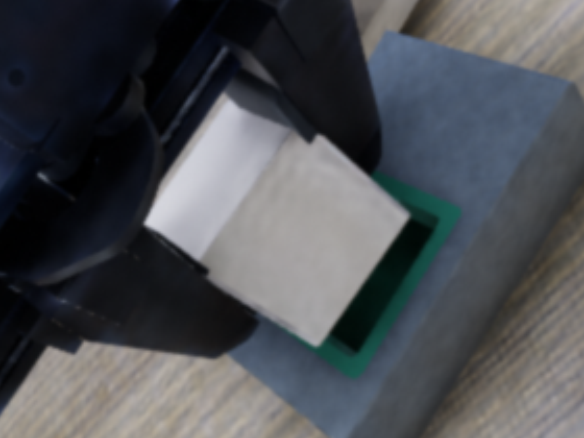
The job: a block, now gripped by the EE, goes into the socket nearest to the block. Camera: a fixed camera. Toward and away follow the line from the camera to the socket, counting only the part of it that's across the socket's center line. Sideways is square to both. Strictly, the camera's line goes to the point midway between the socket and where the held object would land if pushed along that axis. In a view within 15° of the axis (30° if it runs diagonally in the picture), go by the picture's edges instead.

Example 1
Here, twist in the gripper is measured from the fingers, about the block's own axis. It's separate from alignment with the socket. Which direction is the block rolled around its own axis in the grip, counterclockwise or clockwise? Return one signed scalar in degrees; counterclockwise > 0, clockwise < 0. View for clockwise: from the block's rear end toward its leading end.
-1
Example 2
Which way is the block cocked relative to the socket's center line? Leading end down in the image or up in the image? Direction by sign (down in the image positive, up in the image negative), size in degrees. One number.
5
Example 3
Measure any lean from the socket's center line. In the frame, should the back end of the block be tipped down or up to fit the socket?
down
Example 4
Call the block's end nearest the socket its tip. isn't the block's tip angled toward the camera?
yes
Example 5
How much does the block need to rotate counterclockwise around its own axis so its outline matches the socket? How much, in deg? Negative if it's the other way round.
0
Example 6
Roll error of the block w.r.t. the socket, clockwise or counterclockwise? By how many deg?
0°
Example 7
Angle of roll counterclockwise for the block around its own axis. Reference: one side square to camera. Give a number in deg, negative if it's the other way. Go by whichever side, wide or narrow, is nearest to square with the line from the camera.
6
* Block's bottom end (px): [323, 260]
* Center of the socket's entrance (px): [340, 257]
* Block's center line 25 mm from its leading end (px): [233, 190]
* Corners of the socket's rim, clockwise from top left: [329, 165], [441, 218], [353, 360], [253, 291]
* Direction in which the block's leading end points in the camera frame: [0.70, 0.48, 0.53]
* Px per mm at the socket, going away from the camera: 4.0
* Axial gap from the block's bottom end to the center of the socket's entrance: 6 mm
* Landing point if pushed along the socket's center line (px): [338, 269]
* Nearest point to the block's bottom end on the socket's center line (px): [325, 247]
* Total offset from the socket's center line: 3 mm
